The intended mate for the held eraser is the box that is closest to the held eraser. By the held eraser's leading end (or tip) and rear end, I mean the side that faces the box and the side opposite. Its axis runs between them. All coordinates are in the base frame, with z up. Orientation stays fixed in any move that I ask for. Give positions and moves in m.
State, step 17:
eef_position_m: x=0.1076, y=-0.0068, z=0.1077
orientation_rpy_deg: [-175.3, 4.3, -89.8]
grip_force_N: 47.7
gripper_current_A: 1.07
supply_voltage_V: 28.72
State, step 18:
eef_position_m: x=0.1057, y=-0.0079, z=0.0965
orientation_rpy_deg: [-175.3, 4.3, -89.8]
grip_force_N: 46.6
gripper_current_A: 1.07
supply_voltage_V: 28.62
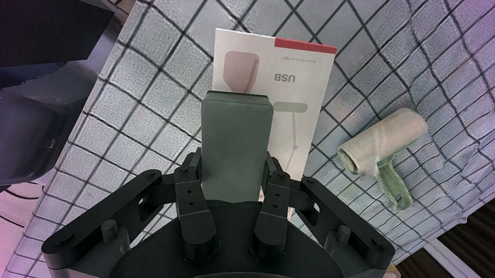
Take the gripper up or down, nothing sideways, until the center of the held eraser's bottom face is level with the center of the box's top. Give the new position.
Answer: x=0.1057, y=-0.0079, z=0.0879
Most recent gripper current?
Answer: 1.07 A
